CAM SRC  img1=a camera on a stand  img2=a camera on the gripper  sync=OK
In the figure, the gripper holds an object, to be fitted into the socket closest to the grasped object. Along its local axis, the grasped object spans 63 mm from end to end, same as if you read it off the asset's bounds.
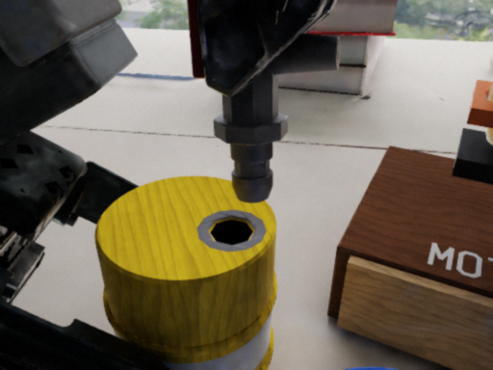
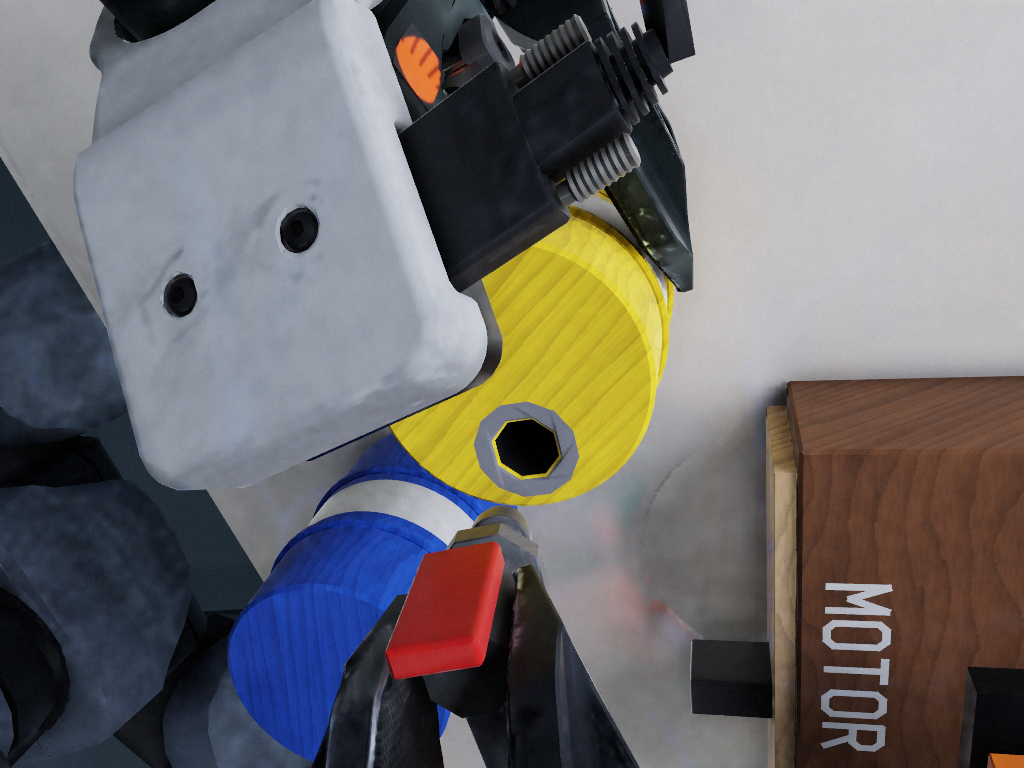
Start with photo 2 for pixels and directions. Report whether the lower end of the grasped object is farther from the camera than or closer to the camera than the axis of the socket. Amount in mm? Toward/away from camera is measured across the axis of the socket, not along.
Farther, 8.7 mm
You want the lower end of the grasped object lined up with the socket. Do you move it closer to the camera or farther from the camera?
Closer
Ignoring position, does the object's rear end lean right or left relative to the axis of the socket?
Right
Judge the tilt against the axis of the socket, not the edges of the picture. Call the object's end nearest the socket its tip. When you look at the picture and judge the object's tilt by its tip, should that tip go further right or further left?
The tip should go further right.
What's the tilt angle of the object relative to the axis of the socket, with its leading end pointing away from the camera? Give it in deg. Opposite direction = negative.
8.3
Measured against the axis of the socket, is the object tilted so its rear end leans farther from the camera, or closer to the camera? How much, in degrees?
Closer, 8.3 deg
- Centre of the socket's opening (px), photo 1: (231,229)
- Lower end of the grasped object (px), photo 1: (252,196)
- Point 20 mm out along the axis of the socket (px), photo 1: (231,176)
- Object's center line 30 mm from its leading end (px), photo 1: (250,95)
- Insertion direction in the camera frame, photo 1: [-0.01, 0.85, 0.53]
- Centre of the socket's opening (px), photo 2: (526,450)
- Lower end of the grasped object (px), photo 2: (503,526)
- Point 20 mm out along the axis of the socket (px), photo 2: (506,497)
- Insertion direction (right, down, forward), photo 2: [0.20, -0.39, 0.90]
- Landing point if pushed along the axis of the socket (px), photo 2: (519,485)
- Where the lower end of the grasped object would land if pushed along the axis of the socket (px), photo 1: (252,241)
